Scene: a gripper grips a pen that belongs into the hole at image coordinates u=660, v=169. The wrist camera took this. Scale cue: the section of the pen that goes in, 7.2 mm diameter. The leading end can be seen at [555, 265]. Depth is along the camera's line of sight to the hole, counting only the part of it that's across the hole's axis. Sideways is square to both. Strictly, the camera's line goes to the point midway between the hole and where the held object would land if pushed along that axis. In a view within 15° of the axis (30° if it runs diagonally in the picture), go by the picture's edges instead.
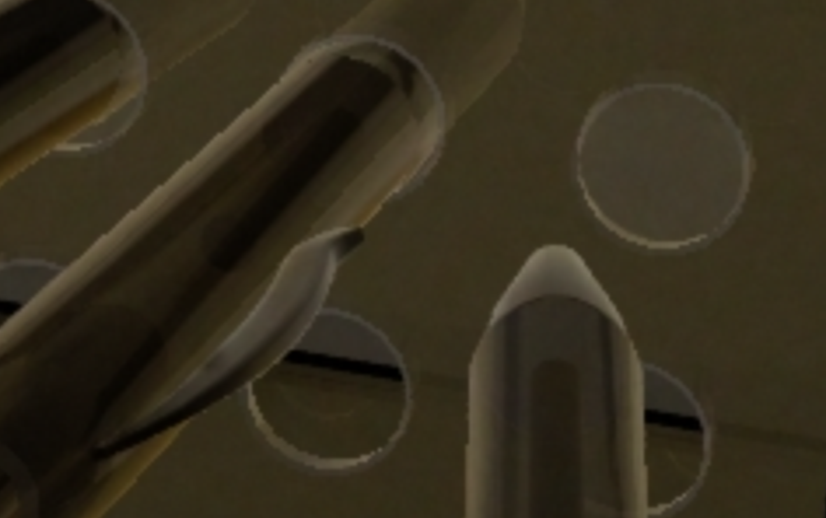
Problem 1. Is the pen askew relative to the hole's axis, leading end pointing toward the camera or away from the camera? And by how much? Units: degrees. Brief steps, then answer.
Leading end at [555, 265]
20 mm back along its center line: [555, 403]
If it were straight, that would be at [512, 357]
The difference has a component of 26.1 px away from the camera
At about 15.89 px/mm, that's 26.1 / 15.89 = 1.6 mm
Its rear end leans asin(1.6 / 20) = 5° that way, so its leading end points toward the camera
Answer: 5° toward
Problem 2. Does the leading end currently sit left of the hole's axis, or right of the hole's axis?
Left
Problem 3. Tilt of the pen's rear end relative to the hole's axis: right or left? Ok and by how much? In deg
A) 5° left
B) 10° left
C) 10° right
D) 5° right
C
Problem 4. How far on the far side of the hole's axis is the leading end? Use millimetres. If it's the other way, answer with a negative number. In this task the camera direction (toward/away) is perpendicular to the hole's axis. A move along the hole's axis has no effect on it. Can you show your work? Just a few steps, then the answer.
Leading end at [555, 265], hole at [660, 169]
Gap along the axis ≈ 6.3 mm
Pushed straight in, it lands at [567, 239]
Its miss has a component of 101.4 px away from the camera
Scale that way ≈ 14.52 px/mm
Offset = 101.4 / 14.52 = 7.0 mm
Answer: 7.0
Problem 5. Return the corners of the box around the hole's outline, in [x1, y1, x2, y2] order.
[578, 89, 742, 249]
